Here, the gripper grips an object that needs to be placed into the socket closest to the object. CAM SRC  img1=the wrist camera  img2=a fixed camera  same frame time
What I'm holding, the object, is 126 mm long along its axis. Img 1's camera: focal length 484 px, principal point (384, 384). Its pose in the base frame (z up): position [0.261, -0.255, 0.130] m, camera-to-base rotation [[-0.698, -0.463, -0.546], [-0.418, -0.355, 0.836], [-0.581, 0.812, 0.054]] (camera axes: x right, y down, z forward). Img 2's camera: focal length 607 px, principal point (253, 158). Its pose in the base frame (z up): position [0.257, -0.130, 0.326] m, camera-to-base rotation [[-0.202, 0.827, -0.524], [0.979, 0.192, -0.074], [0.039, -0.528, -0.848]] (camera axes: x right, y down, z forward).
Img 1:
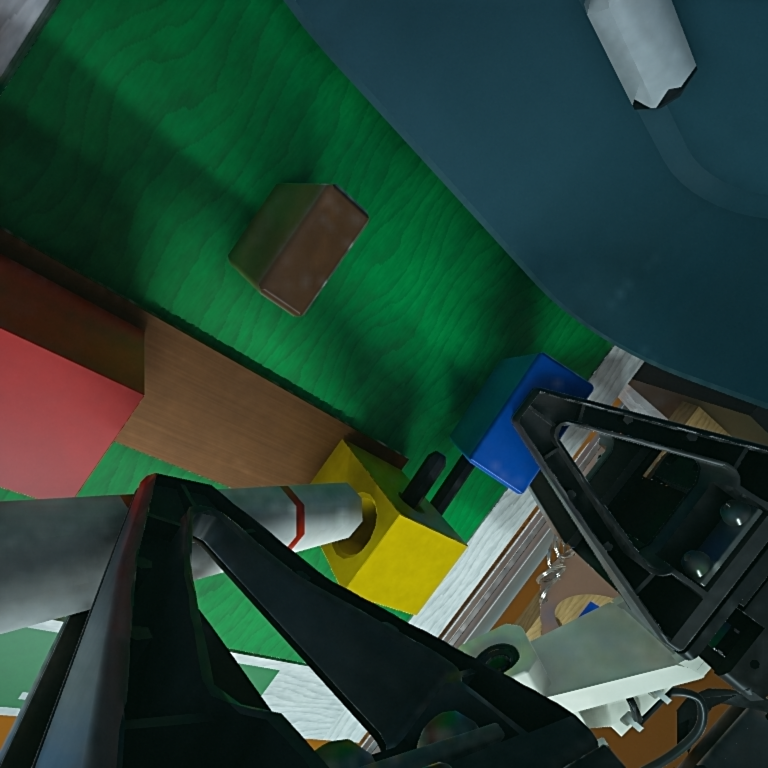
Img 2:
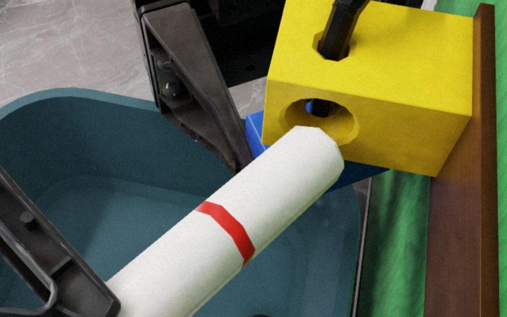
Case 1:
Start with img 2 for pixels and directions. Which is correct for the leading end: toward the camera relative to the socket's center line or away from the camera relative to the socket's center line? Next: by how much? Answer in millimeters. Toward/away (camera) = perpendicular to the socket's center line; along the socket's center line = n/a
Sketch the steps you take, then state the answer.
Img 2: leading end at (321, 149), socket at (318, 124)
Img 1: leading end at (341, 509), socket at (353, 524)
Let g be the gap along the axis, d the offset away from img 2's camera, and s the offset to the right in img 2
s ≈ 1.9 mm
In img 2 it looks 6.9 mm out along the axis: 0.8 g + 0.59 d = 6.9
In img 1 it looks -3.0 mm across the axis (down is positive): -0.93 d - 0.37 s = -3.0
Solving: g = 6.8 mm, d = 2.5 mm
Final answer: away, 2.5 mm
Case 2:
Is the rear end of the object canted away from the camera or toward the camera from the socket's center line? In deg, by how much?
toward, 4°
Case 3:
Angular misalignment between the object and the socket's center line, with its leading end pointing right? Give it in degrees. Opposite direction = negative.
32
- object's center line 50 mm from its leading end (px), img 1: (245, 524)
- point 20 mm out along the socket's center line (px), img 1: (308, 505)
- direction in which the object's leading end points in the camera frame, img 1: [0.40, 0.16, 0.90]
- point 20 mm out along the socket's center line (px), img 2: (307, 183)
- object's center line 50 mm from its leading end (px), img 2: (190, 263)
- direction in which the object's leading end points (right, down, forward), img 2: [0.69, -0.57, 0.45]
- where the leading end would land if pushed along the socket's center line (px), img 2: (324, 130)
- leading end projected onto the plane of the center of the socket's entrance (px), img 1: (355, 515)
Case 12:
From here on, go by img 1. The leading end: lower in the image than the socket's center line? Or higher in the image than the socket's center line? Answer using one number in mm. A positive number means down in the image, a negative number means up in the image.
-3.0
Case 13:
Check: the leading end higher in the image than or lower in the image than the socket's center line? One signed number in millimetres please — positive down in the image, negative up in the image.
-3.0
